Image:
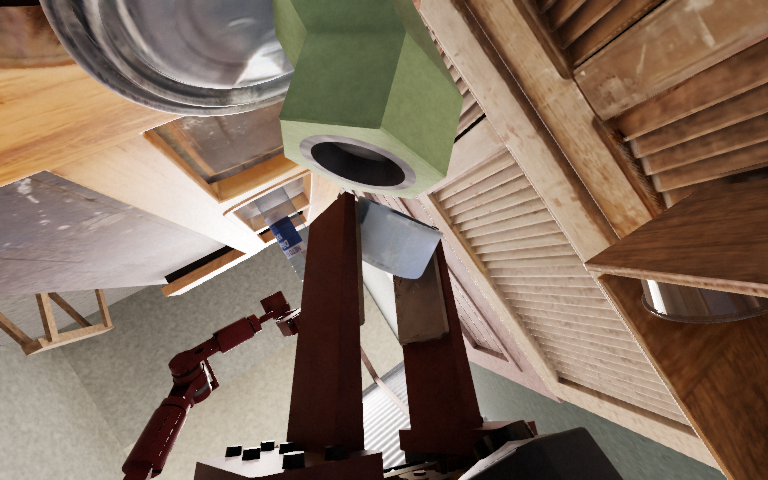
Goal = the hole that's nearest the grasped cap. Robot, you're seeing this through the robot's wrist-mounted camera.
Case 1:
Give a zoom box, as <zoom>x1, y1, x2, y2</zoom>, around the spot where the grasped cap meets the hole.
<zoom>240, 0, 610, 370</zoom>
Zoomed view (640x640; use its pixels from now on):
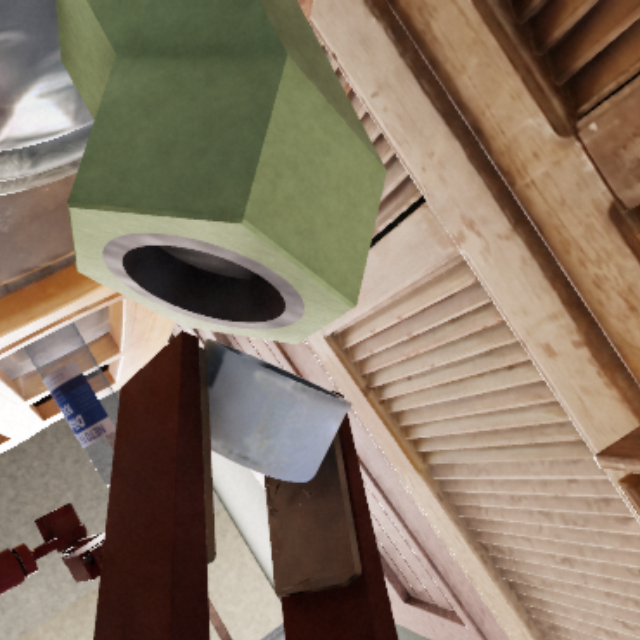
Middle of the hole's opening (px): [204, 288]
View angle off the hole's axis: 69°
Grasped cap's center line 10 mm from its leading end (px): [258, 416]
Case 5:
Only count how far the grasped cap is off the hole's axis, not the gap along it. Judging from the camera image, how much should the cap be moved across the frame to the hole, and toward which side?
18.3 mm toward the left
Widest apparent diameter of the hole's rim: 170 px
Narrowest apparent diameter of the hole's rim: 61 px
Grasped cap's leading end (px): [279, 370]
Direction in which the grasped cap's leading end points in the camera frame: [0.40, -0.90, -0.14]
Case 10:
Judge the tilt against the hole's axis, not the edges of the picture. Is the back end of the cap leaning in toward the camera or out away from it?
away
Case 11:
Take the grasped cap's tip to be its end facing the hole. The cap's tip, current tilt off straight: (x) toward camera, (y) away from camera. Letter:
x
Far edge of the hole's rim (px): [203, 315]
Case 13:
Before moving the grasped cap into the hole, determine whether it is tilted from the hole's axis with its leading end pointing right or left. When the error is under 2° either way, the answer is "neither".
Right
